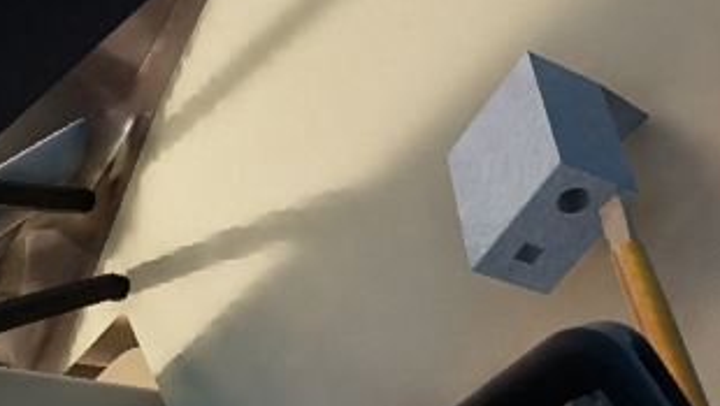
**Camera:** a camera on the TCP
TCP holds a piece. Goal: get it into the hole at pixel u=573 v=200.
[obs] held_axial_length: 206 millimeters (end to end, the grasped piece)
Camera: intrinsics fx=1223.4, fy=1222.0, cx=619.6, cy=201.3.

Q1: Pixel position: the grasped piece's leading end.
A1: (609,202)
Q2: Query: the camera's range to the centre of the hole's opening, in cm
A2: 25.8 cm
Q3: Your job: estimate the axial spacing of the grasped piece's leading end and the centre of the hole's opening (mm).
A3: 2 mm
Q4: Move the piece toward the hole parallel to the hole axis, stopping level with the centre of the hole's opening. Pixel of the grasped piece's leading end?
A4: (607,195)
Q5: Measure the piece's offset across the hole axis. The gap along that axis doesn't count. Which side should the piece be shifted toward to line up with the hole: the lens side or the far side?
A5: the lens side
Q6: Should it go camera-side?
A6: Yes.
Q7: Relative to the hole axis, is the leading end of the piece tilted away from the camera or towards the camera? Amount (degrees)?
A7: 0°
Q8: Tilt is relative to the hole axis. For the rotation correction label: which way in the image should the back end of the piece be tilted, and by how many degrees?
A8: Left, 4°
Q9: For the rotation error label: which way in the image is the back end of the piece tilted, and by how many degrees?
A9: Right, 4°
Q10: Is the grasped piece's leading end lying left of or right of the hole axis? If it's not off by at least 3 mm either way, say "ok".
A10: right
